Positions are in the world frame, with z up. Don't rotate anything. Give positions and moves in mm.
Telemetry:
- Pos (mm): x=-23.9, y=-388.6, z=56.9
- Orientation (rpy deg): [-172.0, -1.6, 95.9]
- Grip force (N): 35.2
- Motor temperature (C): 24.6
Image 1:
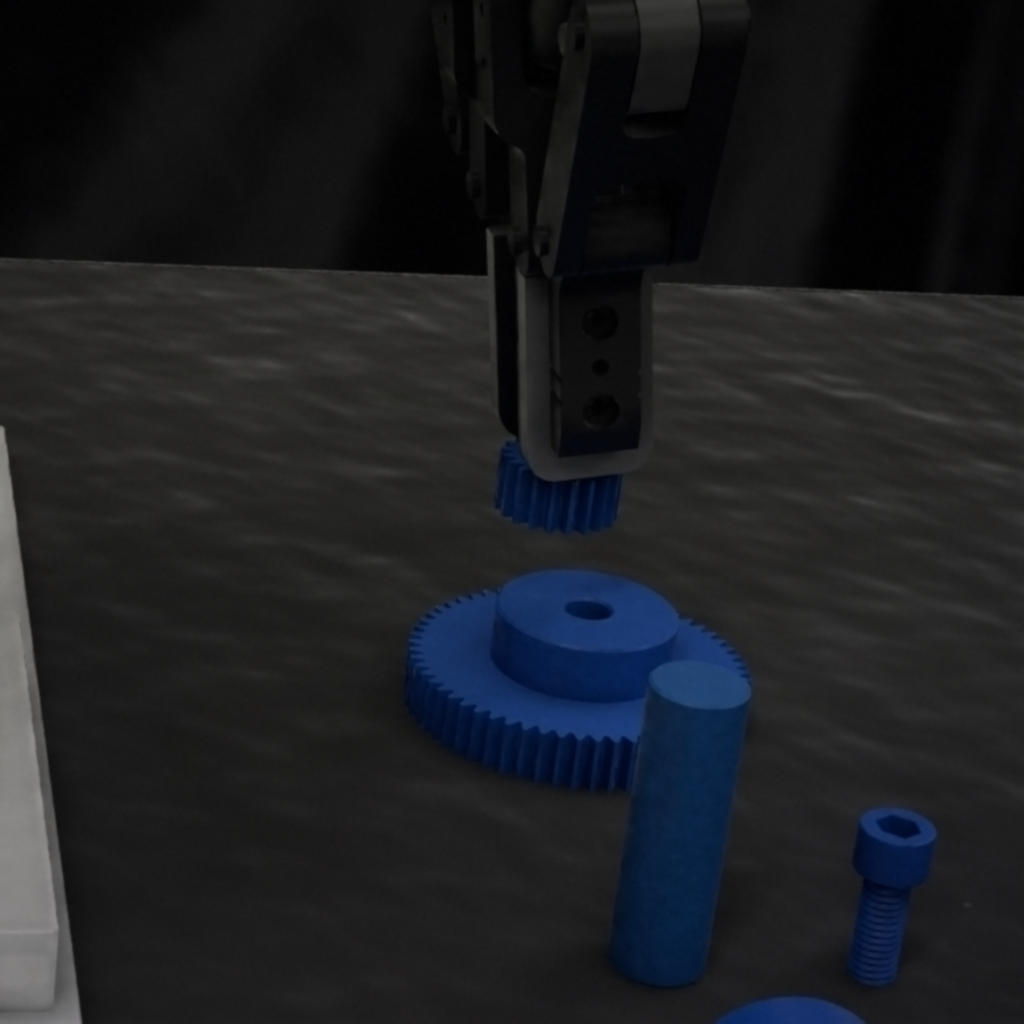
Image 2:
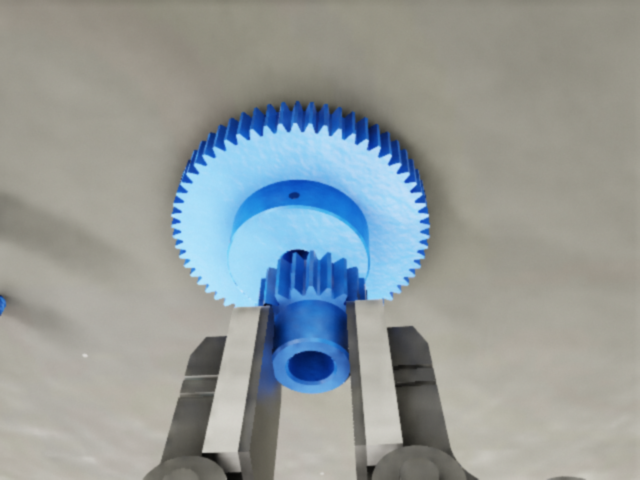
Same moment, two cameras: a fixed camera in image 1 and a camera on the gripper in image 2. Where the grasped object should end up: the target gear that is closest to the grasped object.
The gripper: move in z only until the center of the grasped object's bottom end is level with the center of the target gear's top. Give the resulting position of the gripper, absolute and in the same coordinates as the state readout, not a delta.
x=-23.9, y=-388.6, z=40.0
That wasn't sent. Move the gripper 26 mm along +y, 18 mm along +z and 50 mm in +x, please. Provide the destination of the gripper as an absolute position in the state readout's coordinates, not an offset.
x=26.1, y=-362.6, z=74.9
